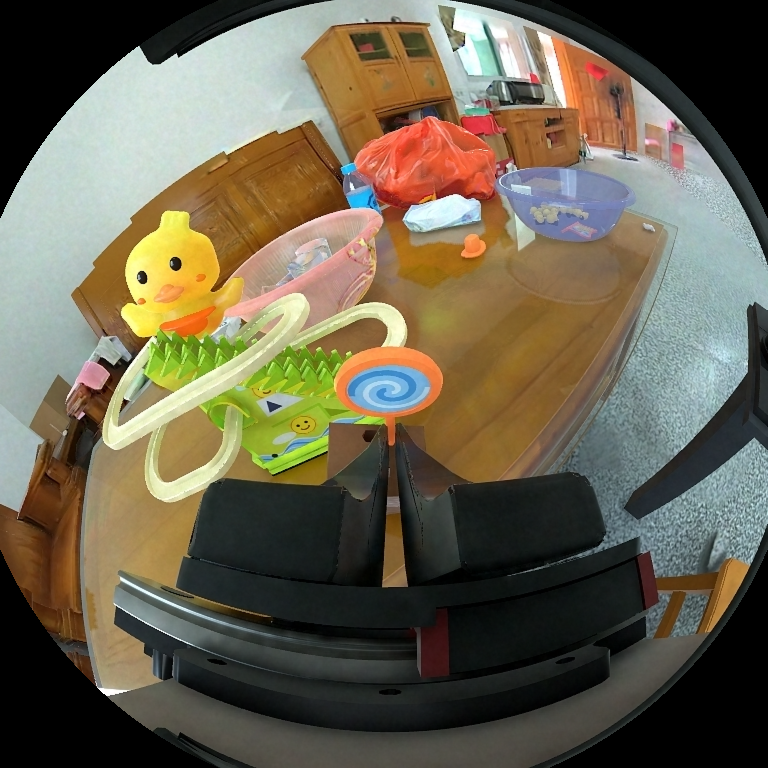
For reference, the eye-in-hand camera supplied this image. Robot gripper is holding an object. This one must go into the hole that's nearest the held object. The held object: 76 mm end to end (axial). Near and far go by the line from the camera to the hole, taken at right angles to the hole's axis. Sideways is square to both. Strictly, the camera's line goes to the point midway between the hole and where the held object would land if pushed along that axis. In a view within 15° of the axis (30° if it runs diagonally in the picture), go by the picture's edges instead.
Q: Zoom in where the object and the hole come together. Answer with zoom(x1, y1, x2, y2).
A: zoom(320, 310, 500, 490)
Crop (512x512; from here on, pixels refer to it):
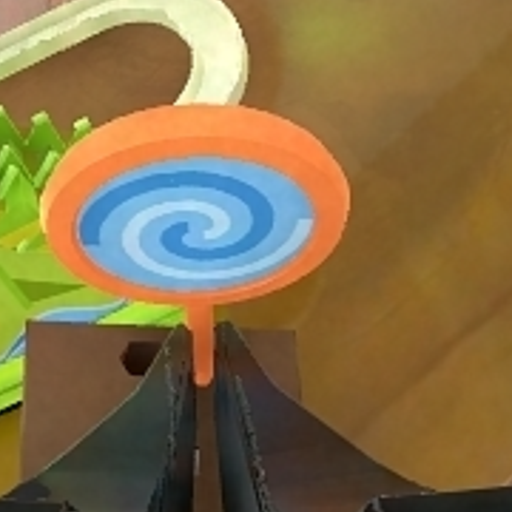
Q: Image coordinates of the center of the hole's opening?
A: (181,360)
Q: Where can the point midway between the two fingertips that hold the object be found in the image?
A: (202,314)
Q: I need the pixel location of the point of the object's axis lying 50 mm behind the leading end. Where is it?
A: (196,235)
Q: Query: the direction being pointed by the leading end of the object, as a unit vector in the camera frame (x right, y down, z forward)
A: [0.04, 0.58, 0.81]
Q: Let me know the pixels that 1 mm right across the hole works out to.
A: 5.0
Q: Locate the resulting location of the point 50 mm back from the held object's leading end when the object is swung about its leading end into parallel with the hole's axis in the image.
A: (267,258)
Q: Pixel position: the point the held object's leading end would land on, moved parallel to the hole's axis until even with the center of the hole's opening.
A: (198,381)
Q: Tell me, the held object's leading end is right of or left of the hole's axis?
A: right
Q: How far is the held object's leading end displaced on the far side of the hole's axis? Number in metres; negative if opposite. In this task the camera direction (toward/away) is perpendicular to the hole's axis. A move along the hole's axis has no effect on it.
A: -0.0024
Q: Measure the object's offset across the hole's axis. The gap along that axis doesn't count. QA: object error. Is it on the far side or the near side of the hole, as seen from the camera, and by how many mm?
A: Near side, 2.4 mm
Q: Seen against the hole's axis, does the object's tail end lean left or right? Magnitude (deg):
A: left, 12°
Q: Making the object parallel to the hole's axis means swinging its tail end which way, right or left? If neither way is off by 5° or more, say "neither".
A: right
